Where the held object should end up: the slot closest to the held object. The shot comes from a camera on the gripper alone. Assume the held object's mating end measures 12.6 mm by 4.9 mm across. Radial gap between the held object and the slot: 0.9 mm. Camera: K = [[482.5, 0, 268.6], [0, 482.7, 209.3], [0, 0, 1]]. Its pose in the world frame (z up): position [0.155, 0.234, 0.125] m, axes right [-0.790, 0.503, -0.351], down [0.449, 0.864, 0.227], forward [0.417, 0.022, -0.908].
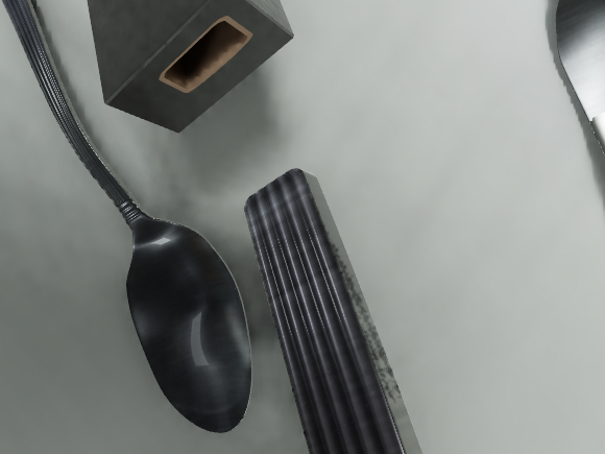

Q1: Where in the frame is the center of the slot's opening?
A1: (205, 57)
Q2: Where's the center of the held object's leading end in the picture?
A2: (277, 186)
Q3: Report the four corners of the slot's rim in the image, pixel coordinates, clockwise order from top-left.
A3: (160, 76), (221, 18), (250, 38), (191, 91)
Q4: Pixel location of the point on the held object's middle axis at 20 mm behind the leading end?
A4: (318, 317)
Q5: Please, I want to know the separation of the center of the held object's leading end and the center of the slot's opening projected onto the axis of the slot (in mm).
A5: 24
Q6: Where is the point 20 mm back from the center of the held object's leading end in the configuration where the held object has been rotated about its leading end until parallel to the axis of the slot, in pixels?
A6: (320, 315)
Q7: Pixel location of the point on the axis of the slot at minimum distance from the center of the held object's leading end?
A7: (242, 184)
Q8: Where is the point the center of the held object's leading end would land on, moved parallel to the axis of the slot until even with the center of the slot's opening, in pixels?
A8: (237, 64)
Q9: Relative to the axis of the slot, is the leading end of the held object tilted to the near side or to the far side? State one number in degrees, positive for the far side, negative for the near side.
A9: -1
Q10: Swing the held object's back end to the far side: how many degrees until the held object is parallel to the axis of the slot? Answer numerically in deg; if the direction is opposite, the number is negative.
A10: -1
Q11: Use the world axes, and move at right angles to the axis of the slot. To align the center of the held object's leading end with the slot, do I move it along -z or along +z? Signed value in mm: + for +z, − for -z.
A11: 5
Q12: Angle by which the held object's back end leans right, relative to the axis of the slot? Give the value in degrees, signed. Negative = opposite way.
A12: -1
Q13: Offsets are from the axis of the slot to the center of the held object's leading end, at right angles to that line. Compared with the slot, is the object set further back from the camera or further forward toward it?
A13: Further back
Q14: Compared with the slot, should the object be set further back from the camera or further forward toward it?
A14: Further forward
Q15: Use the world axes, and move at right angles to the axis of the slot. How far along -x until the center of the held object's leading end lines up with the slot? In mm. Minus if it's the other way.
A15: -2
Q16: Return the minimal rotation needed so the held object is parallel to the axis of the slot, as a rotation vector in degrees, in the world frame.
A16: [1, -1, 1]
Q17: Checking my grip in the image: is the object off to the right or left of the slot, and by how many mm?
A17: Right, 5 mm
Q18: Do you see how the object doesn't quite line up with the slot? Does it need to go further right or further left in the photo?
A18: It needs to go further left.
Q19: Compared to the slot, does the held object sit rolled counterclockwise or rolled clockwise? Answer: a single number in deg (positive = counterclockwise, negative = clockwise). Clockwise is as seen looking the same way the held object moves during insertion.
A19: 1
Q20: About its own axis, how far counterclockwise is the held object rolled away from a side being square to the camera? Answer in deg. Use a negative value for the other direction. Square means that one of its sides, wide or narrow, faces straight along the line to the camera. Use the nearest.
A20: 32
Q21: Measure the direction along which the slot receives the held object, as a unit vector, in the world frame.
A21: [0.00, -0.88, -0.48]
